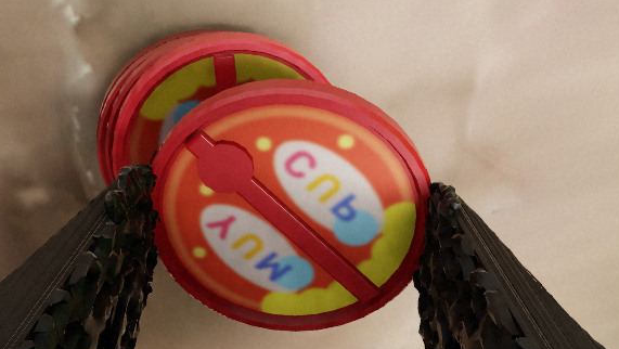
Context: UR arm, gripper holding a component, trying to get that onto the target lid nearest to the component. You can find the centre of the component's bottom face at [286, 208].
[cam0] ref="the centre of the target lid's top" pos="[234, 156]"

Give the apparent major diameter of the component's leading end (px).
283
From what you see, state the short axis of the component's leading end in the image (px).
236
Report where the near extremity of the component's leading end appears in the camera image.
[239, 84]
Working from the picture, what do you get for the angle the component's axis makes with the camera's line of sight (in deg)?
35
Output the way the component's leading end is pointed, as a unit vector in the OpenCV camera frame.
[0.11, -0.39, 0.92]
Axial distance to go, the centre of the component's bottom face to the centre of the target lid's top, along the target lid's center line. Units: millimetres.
20 mm
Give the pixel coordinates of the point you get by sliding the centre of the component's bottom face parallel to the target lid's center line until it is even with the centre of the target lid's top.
[264, 158]
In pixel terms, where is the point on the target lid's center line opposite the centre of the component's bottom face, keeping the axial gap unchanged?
[251, 205]
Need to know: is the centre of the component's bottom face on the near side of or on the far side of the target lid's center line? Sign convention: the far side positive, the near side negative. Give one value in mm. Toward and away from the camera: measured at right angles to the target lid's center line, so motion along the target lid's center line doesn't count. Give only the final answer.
3
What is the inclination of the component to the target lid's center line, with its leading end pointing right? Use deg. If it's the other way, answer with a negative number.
15
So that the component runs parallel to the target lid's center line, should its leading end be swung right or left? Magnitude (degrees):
15° left
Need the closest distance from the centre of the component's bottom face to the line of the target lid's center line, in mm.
7
